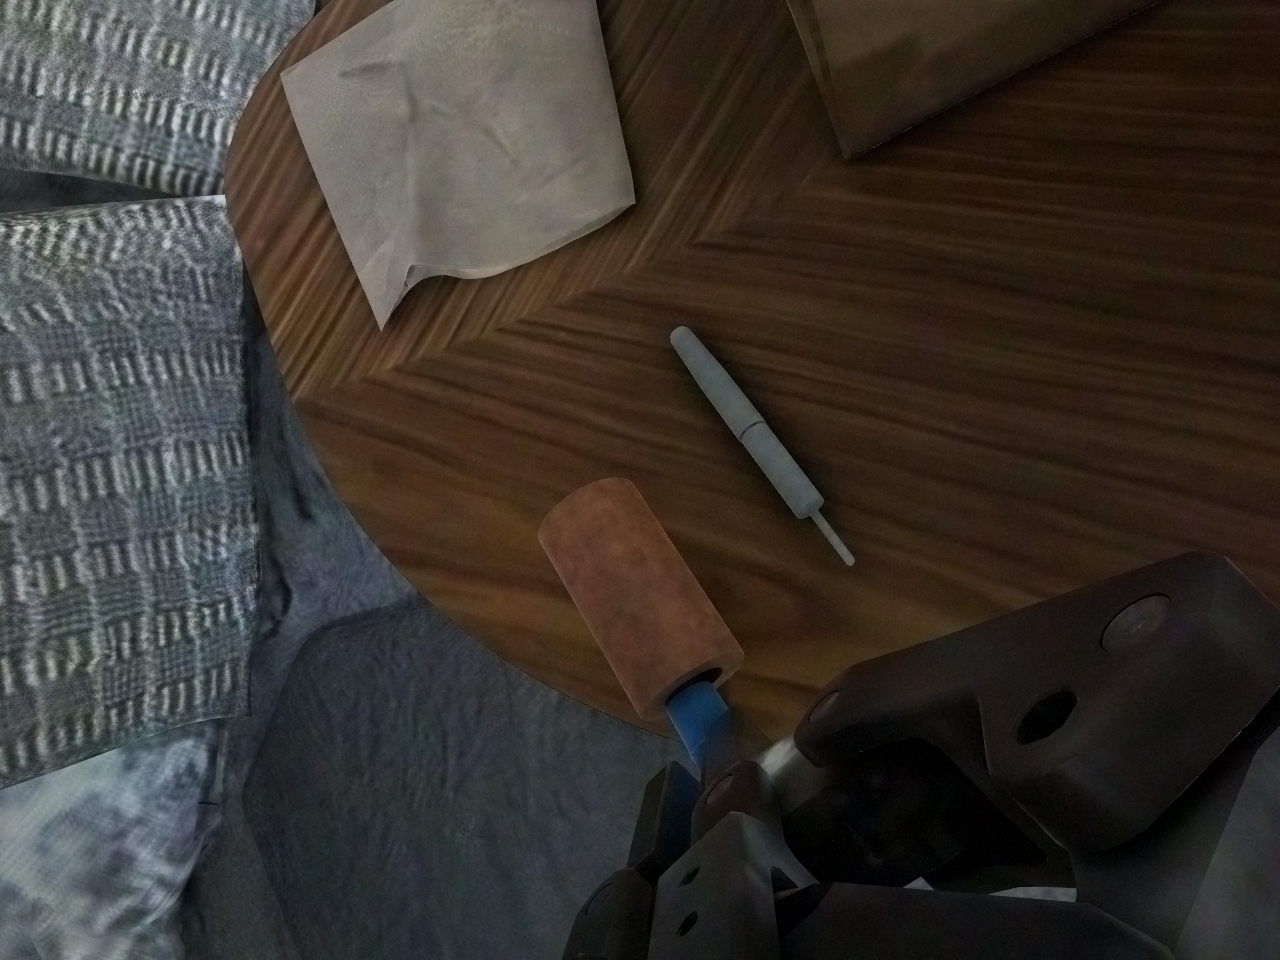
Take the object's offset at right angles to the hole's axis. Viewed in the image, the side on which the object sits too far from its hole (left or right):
Left

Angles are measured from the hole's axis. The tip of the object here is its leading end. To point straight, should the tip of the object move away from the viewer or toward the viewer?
toward

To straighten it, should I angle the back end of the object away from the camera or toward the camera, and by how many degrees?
Away from the camera, 6.5 degrees

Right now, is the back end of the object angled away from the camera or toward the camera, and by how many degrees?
Toward the camera, 6.5 degrees
